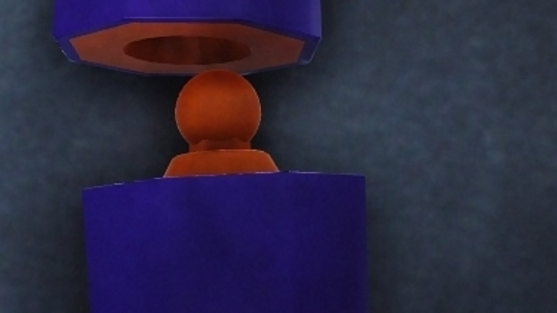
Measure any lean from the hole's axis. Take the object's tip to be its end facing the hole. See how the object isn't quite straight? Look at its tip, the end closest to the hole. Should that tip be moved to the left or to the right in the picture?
Right
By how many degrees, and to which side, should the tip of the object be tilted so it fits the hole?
4° to the right
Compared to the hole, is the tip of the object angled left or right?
Left.
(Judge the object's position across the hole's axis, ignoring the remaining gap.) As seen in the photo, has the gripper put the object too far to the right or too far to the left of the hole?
It has put it too far to the right.
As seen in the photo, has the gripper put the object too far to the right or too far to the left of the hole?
It has put it too far to the right.
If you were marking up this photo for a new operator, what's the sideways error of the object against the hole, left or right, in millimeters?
Right, 3.7 mm
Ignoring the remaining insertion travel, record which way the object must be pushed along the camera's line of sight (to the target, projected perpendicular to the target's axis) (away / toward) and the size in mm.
Away, 4.1 mm
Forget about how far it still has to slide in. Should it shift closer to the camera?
No
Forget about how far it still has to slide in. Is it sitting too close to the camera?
Yes
